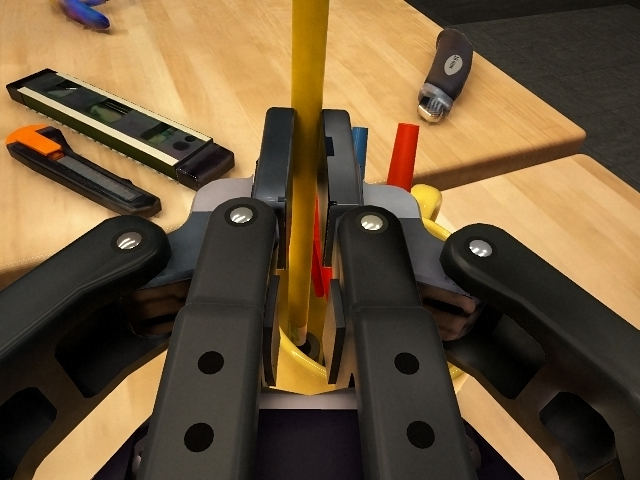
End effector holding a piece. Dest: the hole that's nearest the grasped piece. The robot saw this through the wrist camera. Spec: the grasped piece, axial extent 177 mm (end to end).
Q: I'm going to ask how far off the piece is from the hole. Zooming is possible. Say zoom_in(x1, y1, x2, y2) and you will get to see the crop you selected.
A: zoom_in(260, 280, 370, 390)
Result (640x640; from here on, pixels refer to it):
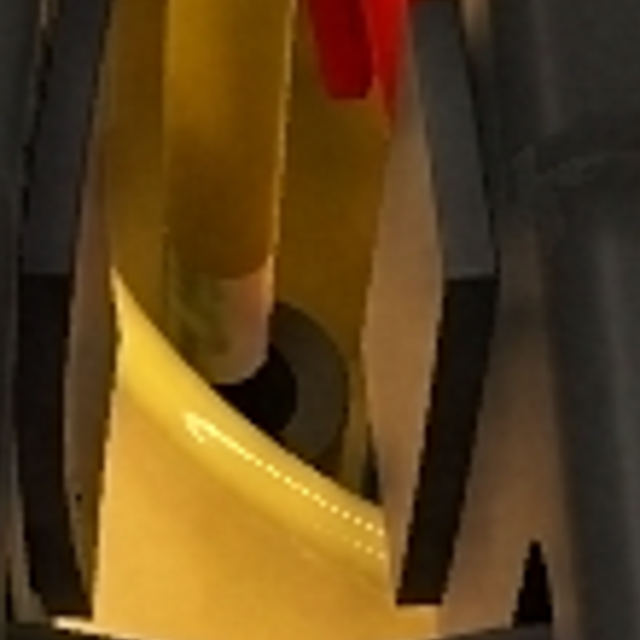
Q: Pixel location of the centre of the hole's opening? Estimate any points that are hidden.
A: (243, 385)
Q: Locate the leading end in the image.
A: (214, 339)
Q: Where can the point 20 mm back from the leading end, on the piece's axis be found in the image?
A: (221, 183)
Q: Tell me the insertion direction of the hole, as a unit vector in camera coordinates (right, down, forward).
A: [-0.07, 0.69, 0.72]
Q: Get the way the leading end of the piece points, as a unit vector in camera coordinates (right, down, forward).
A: [-0.06, 0.68, 0.73]
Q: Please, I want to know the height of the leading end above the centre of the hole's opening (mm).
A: 11.6 mm
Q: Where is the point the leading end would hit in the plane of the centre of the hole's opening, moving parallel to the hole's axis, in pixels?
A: (209, 420)
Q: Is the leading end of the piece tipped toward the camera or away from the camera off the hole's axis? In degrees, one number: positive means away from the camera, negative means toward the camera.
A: 0.5
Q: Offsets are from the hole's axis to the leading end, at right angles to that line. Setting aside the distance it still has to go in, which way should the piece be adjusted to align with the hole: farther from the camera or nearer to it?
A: Farther
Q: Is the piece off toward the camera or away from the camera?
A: toward the camera
